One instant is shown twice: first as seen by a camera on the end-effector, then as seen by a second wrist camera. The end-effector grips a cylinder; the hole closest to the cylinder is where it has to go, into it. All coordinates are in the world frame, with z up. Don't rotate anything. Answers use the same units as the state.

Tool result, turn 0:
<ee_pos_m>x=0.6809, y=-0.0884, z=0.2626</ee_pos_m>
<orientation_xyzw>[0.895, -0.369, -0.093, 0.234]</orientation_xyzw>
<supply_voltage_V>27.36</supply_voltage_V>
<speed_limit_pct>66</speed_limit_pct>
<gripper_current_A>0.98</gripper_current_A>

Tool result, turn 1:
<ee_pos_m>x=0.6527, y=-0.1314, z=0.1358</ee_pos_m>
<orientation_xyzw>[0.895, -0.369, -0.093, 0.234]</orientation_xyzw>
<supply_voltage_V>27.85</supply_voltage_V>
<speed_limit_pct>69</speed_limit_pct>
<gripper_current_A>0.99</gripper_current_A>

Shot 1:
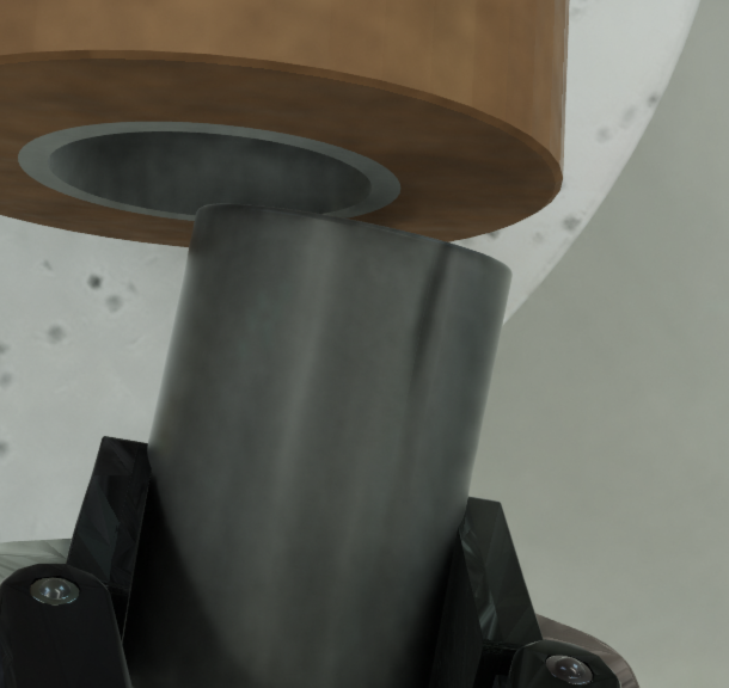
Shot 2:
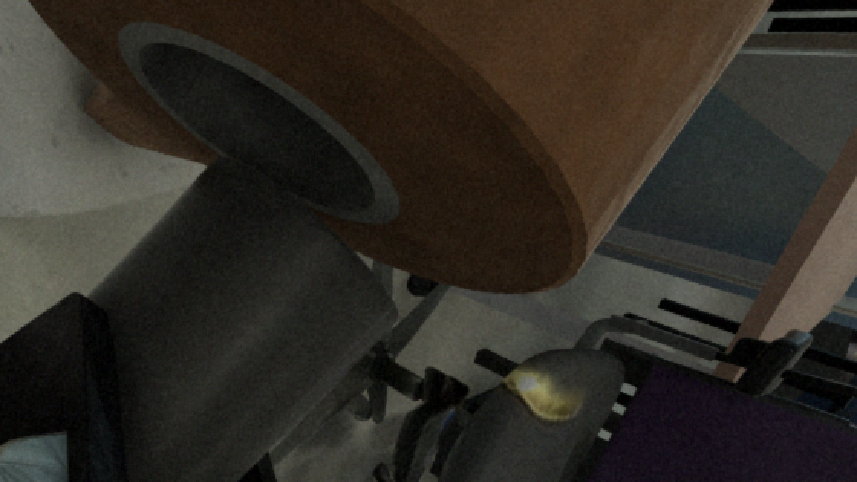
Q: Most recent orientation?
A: [0.895, -0.369, -0.093, 0.234]
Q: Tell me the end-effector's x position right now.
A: 0.6527
